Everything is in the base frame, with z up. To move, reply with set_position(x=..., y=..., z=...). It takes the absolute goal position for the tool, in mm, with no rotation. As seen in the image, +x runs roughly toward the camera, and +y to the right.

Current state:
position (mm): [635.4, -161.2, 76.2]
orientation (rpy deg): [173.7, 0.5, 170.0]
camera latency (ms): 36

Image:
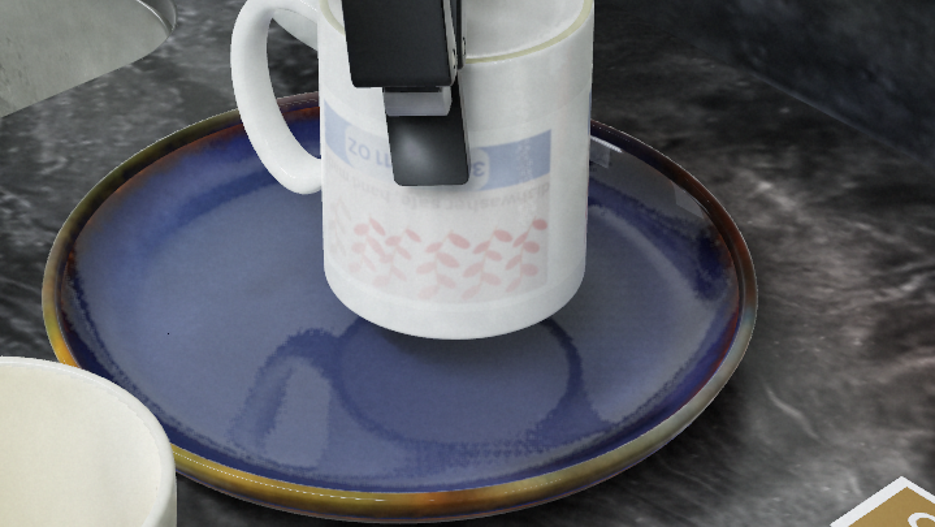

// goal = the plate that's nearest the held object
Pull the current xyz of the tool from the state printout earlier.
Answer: [635.4, -161.2, 76.2]
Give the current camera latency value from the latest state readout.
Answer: 36 ms
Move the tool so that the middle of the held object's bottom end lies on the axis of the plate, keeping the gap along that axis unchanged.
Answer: set_position(x=635.5, y=-177.6, z=76.2)
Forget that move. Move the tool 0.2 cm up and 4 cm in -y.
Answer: set_position(x=635.4, y=-201.2, z=78.2)
